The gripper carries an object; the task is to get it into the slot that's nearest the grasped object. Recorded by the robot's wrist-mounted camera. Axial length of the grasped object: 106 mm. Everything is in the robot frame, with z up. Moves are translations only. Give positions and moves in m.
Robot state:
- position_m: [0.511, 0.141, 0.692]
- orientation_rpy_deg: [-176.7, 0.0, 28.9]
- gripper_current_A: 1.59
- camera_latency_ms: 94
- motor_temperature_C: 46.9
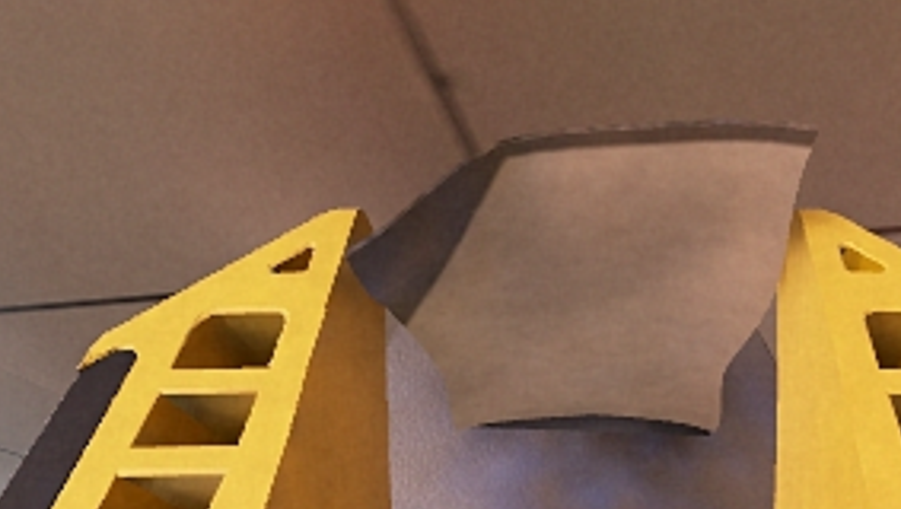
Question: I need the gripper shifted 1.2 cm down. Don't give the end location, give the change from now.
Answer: [0.000, 0.000, -0.012]
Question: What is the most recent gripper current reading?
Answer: 1.59 A
